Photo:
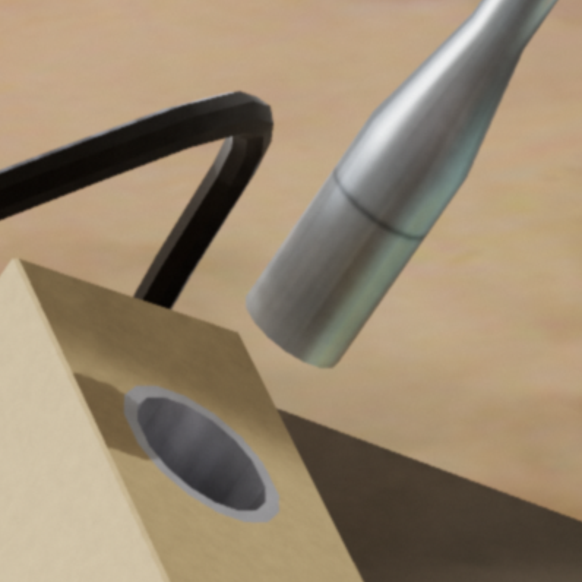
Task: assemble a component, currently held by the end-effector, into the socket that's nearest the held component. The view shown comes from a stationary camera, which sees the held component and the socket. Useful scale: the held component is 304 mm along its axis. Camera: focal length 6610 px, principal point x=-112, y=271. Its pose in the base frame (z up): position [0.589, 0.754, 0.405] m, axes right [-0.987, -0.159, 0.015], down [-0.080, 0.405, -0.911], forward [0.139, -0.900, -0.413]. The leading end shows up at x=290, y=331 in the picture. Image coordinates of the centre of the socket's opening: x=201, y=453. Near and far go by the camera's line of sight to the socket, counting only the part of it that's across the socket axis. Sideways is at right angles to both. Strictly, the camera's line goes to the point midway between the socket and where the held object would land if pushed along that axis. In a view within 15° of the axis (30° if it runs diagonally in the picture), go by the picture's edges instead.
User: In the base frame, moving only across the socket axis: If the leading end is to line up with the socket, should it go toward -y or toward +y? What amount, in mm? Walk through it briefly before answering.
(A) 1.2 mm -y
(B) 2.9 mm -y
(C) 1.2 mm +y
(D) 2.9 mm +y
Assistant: Move to the right ≈ 0.1 mm, along [-0.85, 0.16, -0.51]
Move away from the viewer ≈ -2.9 mm, along [-0.14, -0.99, -0.08]
y: 0.1 × 0.16 + -2.9 × -0.99 = 2.9 mm
Final answer: D
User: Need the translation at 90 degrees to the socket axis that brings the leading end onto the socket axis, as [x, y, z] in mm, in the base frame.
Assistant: [0.3, 2.9, 0.2]
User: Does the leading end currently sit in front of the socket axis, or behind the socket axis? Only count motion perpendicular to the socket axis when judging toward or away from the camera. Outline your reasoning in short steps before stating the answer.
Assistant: Leading end at x=290, y=331, socket at x=201, y=453
Gap along the axis ≈ 19.5 mm
Pushed straight in, it lands at x=206, y=445
Its miss has a component of 9.7 px away from the viewer
Scale that way ≈ 3.33 px/mm
Offset = 9.7 / 3.33 = 2.9 mm
Final answer: behind
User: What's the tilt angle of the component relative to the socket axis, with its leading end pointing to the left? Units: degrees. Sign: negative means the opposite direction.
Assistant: -3
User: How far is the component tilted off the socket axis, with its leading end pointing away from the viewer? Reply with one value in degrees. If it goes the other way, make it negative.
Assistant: -3
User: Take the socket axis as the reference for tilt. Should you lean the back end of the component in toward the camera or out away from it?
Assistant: toward
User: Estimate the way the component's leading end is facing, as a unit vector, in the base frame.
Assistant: [0.48, 0.06, -0.88]
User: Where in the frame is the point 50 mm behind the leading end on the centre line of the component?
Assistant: x=503, y=11
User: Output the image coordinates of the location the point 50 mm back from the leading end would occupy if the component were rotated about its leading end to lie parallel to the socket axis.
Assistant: x=515, y=28
